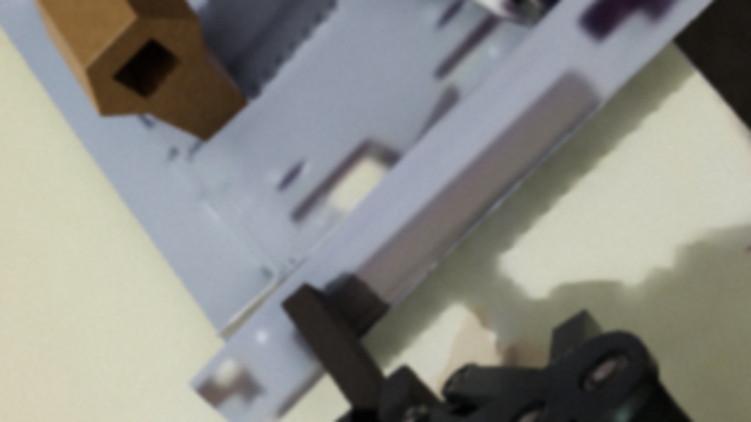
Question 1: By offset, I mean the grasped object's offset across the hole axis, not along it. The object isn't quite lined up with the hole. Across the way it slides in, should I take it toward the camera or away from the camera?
toward

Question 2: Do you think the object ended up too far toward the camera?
No

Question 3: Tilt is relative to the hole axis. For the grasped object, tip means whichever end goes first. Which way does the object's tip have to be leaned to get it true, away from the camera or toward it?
Toward
